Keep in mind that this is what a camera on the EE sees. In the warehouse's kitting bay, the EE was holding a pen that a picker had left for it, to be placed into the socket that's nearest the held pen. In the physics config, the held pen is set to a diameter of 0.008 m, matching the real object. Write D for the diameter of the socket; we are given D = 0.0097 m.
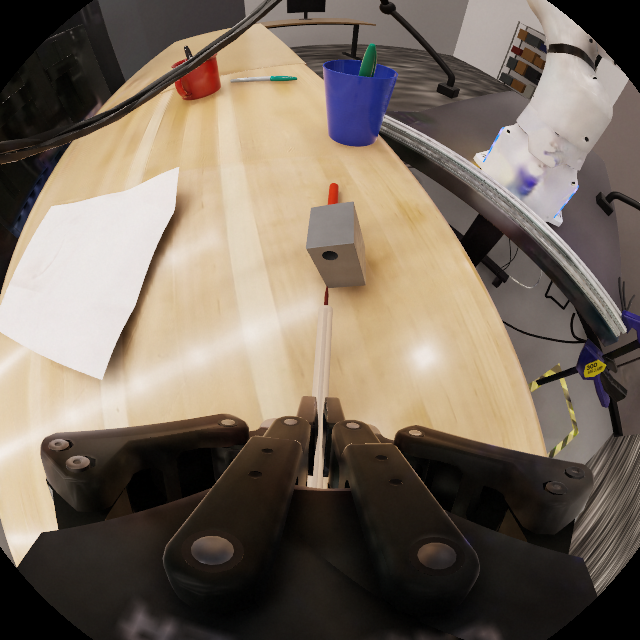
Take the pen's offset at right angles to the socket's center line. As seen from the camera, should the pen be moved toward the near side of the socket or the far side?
near
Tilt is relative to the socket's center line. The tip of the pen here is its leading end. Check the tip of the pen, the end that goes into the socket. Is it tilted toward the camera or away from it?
Away from it
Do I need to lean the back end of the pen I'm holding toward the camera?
No.
